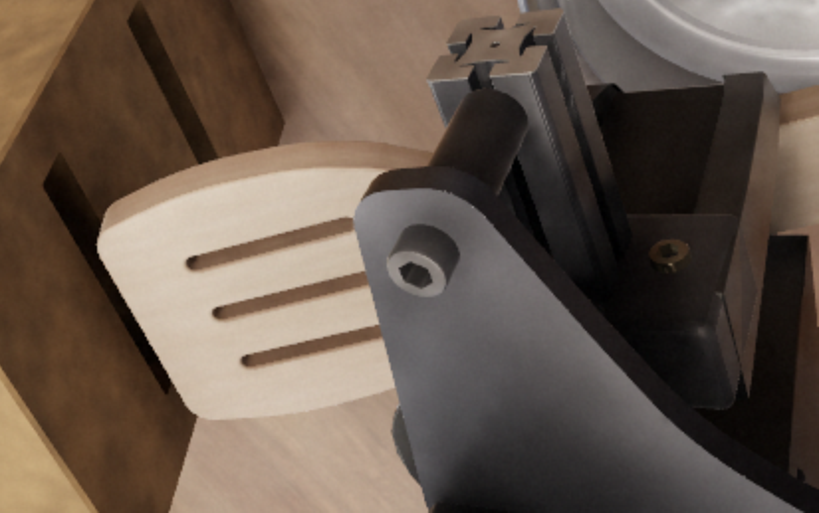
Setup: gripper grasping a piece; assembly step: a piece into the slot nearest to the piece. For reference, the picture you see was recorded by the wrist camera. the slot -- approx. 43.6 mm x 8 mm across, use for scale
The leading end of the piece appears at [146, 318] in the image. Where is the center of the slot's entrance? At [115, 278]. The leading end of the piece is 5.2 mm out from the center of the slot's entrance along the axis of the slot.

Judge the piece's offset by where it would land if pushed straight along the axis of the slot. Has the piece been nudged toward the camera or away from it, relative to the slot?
Toward it
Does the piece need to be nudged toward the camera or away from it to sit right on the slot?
Away from it
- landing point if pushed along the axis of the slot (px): [115, 322]
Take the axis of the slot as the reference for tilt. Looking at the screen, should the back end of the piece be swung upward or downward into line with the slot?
downward
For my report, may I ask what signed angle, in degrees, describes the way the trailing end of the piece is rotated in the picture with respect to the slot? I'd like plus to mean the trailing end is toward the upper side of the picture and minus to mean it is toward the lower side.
+5.2°
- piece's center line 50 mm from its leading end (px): [481, 236]
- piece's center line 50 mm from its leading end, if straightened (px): [482, 271]
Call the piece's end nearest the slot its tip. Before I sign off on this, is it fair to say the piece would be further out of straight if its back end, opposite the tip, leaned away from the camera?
Yes
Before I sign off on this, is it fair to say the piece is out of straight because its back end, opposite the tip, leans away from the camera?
Yes
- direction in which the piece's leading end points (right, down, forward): [-0.91, 0.27, 0.31]
